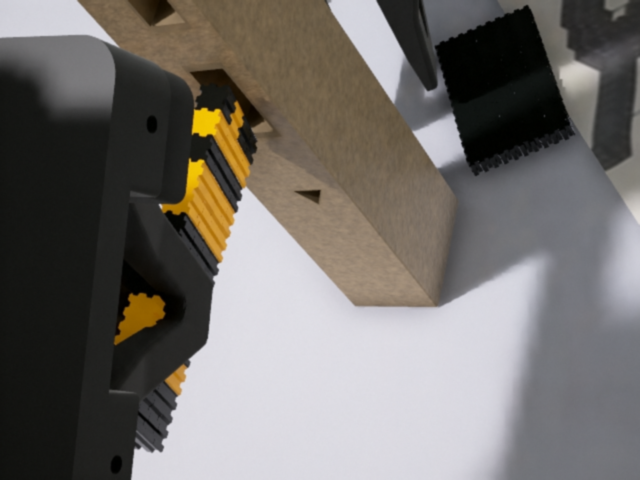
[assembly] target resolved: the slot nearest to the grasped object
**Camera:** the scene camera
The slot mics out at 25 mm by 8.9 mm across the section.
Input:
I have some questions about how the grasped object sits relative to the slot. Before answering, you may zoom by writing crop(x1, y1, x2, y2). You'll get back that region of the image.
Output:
crop(90, 10, 390, 310)
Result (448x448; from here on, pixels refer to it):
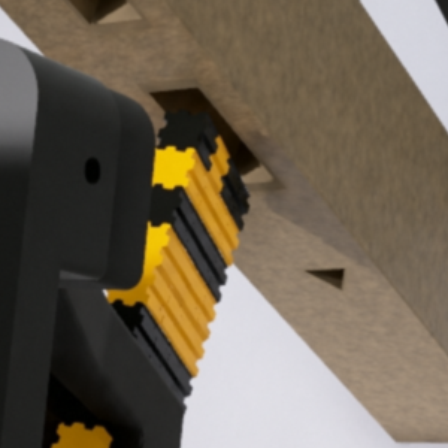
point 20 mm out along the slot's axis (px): [179, 250]
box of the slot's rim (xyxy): [147, 87, 275, 184]
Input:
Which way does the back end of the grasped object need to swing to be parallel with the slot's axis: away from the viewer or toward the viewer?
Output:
toward
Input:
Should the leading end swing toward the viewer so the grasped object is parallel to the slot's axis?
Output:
no
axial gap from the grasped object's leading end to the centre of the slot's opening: 2.9 mm
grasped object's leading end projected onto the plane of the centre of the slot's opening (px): [215, 136]
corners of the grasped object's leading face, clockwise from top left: [166, 107], [209, 111], [251, 194], [211, 189]
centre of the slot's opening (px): [213, 138]
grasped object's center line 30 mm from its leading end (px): [153, 326]
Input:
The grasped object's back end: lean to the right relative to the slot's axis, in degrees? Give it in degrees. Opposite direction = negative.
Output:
-1
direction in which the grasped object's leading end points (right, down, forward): [0.25, -0.88, 0.40]
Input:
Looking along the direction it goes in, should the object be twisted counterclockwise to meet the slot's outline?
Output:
Yes.
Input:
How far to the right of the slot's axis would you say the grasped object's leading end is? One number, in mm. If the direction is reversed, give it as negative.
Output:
0.2
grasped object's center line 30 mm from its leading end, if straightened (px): [159, 324]
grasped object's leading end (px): [210, 152]
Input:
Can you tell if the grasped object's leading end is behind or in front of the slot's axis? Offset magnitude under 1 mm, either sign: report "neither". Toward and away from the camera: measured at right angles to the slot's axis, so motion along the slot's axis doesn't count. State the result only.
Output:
neither
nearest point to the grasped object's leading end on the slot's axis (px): [208, 153]
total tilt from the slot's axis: 3 degrees
